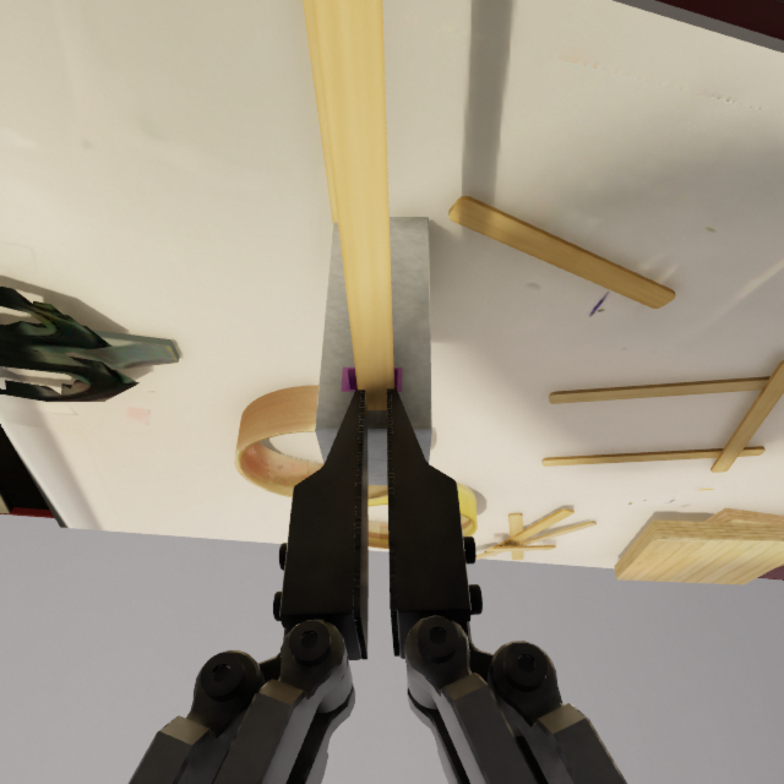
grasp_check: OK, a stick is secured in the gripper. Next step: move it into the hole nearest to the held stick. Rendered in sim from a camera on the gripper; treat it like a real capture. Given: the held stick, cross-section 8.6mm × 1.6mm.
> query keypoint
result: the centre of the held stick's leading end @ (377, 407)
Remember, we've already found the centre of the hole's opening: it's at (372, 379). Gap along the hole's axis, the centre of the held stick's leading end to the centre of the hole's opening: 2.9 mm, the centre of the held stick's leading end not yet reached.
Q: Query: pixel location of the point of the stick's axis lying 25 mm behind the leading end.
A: (372, 343)
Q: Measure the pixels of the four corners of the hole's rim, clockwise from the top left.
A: (347, 368), (397, 369), (397, 390), (345, 389)
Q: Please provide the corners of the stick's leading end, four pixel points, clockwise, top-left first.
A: (361, 405), (393, 404), (393, 409), (361, 410)
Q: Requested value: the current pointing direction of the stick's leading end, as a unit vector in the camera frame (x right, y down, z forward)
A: [0.02, 0.57, 0.82]
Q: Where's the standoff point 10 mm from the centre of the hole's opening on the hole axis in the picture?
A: (370, 358)
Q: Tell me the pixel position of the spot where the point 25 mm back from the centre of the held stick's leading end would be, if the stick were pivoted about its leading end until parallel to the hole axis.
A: (373, 350)
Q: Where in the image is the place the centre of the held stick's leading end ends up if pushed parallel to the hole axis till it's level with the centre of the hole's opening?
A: (377, 413)
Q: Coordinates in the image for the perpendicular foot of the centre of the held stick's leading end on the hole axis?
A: (371, 373)
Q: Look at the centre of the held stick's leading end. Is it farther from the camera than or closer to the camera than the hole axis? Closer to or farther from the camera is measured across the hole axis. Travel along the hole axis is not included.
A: closer
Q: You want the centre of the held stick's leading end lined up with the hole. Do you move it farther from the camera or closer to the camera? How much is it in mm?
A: 10.0 mm farther
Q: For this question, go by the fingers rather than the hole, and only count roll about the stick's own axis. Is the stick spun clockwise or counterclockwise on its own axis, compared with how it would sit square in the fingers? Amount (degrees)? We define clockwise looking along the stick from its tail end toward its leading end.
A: 0°
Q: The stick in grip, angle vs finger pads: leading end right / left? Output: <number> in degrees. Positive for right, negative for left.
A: -1
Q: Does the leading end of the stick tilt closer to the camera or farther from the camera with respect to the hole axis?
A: closer
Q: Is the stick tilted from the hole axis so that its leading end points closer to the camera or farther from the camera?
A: closer
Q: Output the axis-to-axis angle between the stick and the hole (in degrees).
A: 4
